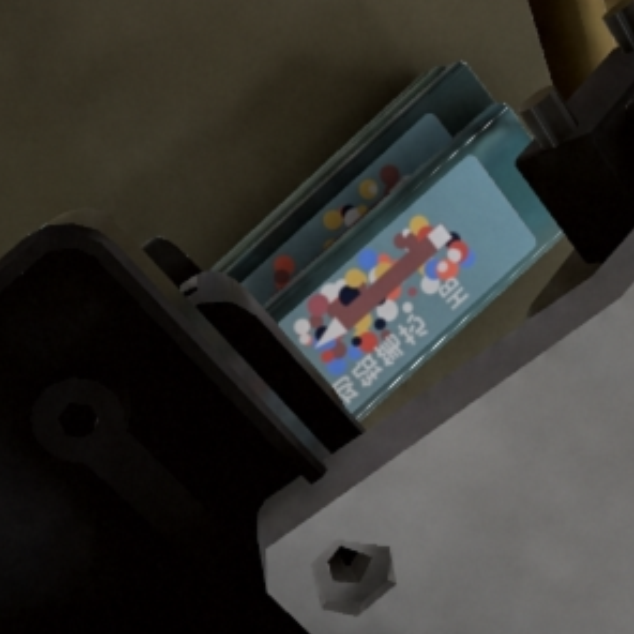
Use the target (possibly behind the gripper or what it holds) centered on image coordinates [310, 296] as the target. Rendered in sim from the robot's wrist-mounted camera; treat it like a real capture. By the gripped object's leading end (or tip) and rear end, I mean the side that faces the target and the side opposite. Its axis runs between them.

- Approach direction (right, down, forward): [-0.19, -0.22, 0.96]
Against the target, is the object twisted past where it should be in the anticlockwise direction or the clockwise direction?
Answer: clockwise
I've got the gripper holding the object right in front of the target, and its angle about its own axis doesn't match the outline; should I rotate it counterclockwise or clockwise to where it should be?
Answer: Rotate it 2° counterclockwise.
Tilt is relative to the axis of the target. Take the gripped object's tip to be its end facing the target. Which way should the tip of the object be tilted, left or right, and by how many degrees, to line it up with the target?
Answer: Right, 3 degrees
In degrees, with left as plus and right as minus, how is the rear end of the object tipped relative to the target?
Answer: -3°
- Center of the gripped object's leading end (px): (333, 336)
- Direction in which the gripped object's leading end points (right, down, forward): [-0.25, -0.16, 0.96]
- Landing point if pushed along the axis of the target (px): (328, 329)
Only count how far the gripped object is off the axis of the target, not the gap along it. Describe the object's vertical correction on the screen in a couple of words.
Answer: Move it up
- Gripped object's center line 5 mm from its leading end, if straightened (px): (337, 343)
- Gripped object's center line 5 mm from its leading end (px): (338, 341)
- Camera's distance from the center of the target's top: 16.6 cm
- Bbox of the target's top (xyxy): [77, 73, 539, 501]
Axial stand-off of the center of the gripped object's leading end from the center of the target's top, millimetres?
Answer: Unclear when looking along the axis: about 0 to 15 mm. A side view would settle it.
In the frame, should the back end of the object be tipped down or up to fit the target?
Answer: down
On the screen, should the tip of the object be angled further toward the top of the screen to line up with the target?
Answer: Yes
